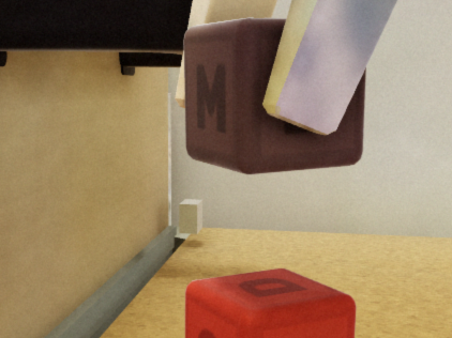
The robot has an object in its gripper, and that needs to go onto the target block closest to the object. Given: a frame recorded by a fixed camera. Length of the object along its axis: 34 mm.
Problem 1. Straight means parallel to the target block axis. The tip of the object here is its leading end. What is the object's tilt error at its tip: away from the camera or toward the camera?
The tip is off by 2° away from the camera.
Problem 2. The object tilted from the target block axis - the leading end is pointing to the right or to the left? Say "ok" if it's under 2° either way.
ok
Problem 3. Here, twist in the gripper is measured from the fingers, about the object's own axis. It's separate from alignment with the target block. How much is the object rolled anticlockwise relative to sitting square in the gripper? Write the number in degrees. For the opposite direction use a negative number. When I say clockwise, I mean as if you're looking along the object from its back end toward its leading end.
-5
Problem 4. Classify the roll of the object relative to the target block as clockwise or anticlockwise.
clockwise
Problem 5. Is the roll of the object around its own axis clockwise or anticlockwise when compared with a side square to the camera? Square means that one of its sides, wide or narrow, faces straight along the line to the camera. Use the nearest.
anticlockwise
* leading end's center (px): (270, 163)
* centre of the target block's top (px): (268, 286)
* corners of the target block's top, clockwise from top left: (185, 278), (283, 265), (356, 294), (248, 313)
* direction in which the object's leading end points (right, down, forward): [0.01, 0.97, 0.22]
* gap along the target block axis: 32 mm
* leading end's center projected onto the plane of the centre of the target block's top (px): (267, 286)
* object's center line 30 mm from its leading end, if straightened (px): (274, 41)
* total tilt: 2°
